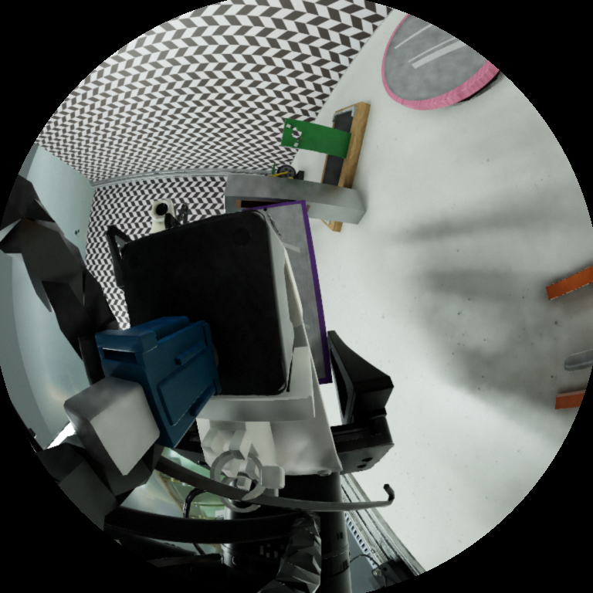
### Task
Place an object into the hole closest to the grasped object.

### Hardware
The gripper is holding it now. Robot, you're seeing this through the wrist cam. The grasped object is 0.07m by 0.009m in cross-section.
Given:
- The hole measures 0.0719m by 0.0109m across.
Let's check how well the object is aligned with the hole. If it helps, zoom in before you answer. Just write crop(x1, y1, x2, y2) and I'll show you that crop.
crop(210, 170, 350, 310)
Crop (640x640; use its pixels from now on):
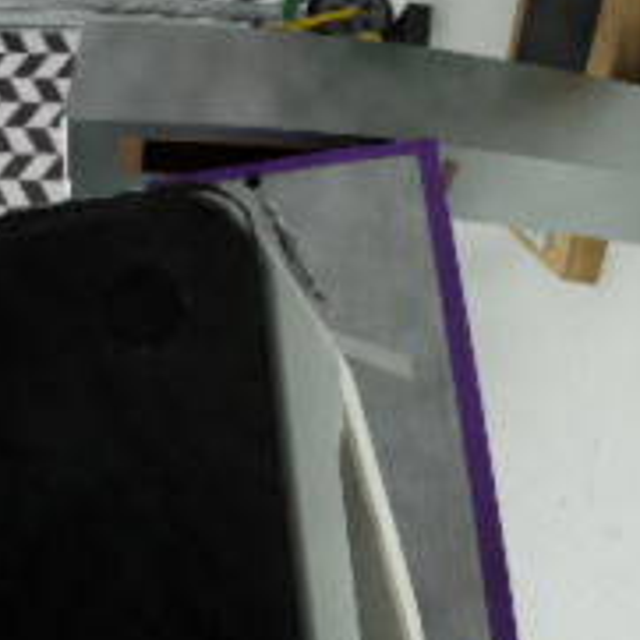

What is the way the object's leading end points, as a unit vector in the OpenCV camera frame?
[-0.11, -0.95, 0.30]

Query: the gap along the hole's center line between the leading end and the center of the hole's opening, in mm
4.2 mm

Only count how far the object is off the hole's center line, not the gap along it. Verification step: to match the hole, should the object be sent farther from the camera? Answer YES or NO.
YES

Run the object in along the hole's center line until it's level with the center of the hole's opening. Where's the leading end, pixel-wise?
(289, 157)

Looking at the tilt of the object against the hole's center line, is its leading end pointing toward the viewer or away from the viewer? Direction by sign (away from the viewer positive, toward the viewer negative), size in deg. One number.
-5

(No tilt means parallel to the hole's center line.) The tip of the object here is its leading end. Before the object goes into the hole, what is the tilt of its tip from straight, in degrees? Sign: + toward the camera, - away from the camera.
+5°

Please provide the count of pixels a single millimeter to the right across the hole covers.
4.1

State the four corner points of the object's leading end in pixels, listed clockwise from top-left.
(142, 182), (435, 136), (437, 161), (153, 205)

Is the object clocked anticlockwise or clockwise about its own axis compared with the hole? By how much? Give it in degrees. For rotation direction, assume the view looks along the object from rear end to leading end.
Anticlockwise, 18°

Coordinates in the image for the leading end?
(290, 168)

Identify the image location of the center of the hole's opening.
(289, 163)

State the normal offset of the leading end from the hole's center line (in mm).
2.2 mm
